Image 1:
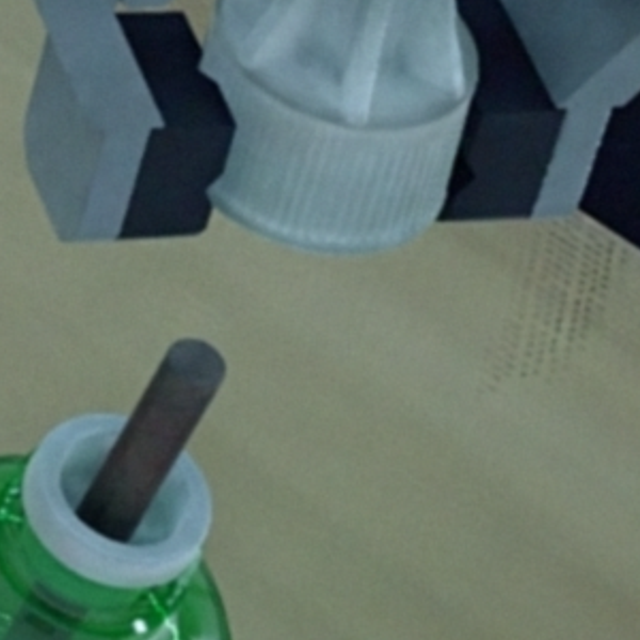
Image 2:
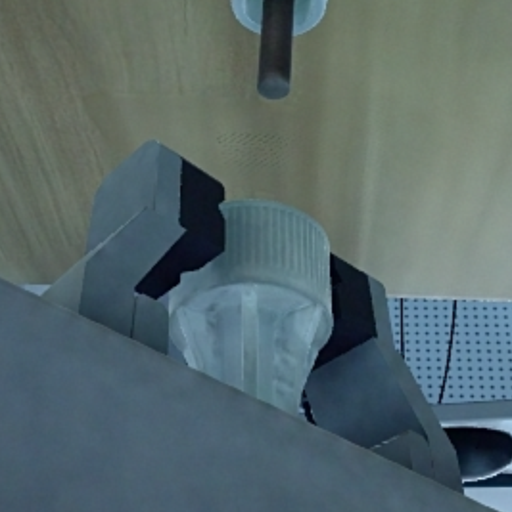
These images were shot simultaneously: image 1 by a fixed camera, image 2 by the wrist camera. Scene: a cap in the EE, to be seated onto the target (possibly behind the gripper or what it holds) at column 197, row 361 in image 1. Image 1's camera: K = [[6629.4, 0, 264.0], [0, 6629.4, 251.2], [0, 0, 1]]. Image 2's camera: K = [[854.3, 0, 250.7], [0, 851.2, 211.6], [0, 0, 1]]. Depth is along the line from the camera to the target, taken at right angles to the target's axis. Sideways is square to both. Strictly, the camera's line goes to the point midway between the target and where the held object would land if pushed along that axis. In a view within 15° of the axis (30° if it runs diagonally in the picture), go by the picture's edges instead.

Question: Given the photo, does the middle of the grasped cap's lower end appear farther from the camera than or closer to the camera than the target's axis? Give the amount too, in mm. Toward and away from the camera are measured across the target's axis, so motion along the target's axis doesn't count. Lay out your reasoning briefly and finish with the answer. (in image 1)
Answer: Image 1: leading end at [308, 162], target at [197, 361]
Image 2: leading end at [249, 250], target at [273, 90]
Let g be the gap along the axis, d the offset away from image 1's camera, and s the offset to the right in image 1
s ≈ -0.4 mm
In image 1 it looks 23.4 mm out along the axis: 0.67 g + 0.74 d = 23.4
In image 2 it looks -2.6 mm across the axis (right is positive): 0.99 d + 0.16 s = -2.6
Solving: g = 37.8 mm, d = -2.6 mm
Final answer: Closer, 2.6 mm
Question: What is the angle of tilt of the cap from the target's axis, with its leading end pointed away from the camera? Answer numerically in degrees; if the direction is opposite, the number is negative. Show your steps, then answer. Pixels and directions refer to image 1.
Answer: Leading end at [308, 162]
20 mm back along its center line: [354, 16]
If it were straight, that would be at [378, 42]
The difference has a component of 13.1 px farther from the camera
At about 6.98 px/mm, that's 13.1 / 6.98 = 1.9 mm
Its tail end leans asin(1.9 / 20) = 5° that way, so its leading end points closer to the camera
Final answer: -5
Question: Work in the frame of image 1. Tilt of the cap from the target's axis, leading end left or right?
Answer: Right
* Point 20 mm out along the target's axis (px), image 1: [261, 250]
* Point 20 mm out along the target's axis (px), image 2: [268, 170]
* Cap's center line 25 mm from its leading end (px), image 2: [251, 370]
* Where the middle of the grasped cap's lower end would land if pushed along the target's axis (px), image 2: [260, 89]
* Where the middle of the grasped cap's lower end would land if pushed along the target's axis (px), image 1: [185, 375]
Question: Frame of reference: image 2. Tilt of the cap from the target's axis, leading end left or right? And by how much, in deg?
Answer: Left, 4°
